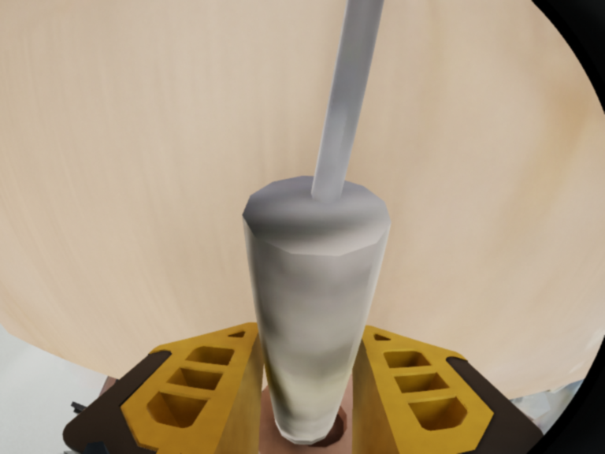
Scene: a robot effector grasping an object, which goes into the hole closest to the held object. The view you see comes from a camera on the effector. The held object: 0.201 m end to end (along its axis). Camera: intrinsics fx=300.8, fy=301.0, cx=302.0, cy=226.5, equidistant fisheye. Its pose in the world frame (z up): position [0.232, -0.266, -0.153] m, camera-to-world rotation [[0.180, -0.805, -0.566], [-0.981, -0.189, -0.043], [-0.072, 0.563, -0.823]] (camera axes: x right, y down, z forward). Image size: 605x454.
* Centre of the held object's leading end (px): (304, 418)
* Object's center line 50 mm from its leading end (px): (310, 374)
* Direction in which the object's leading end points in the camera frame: [-0.03, 0.81, 0.58]
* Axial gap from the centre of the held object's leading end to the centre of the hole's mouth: 2.2 mm
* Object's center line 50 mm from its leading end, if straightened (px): (308, 371)
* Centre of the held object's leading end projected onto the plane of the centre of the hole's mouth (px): (304, 420)
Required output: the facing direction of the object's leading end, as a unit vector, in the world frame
[-0.99, -0.15, -0.02]
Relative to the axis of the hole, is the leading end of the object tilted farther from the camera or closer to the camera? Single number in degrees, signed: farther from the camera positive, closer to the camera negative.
1
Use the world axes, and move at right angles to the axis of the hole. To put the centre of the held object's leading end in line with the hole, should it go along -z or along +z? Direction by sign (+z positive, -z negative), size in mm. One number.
0.0
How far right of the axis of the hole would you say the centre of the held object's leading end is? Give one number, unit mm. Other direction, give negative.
-6.6
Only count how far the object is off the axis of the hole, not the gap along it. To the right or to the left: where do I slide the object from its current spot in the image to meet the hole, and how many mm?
To the right, 6.6 mm
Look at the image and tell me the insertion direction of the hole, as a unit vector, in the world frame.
[-0.99, -0.16, 0.00]
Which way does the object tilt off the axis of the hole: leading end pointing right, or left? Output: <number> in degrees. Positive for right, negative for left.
-1
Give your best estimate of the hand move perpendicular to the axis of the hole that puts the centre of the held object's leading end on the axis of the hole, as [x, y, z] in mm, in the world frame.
[1.1, -6.6, 0.0]
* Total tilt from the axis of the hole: 1 degree
